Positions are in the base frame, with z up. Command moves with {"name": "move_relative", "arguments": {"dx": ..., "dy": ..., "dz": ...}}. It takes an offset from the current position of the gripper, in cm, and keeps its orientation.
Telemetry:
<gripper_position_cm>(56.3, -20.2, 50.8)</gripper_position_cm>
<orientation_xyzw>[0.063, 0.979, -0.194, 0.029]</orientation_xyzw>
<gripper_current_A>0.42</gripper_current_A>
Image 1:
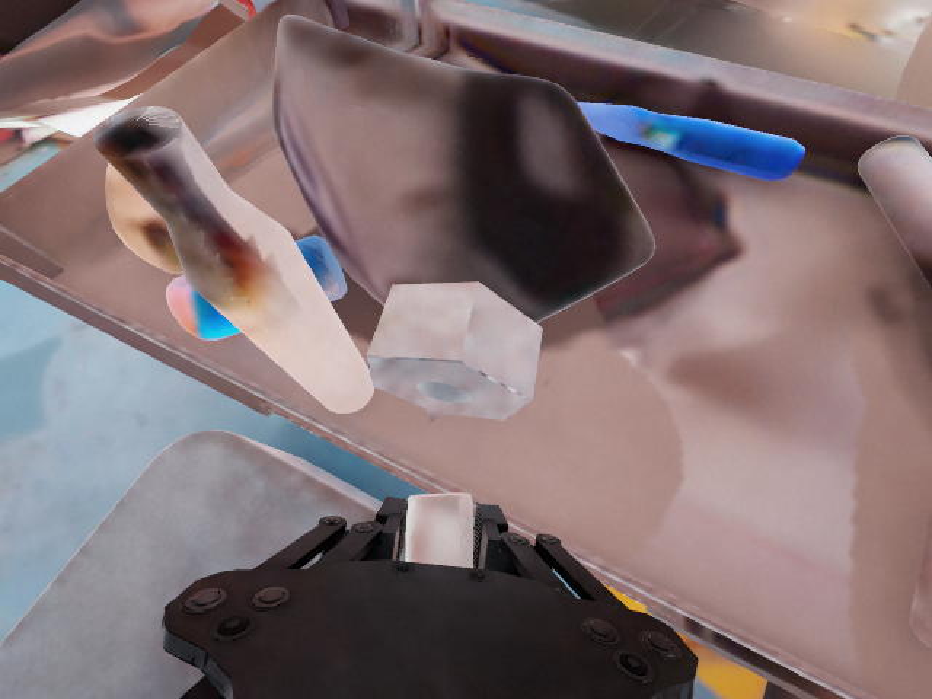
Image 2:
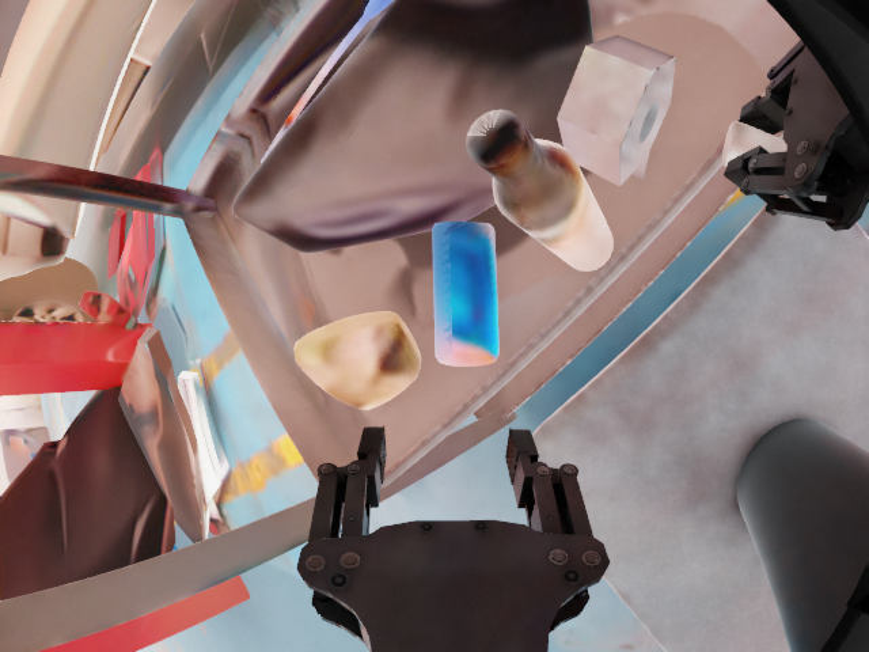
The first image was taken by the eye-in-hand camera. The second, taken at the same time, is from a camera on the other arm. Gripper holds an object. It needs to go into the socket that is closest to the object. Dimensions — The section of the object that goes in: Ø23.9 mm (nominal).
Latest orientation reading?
[0.063, 0.979, -0.194, 0.029]
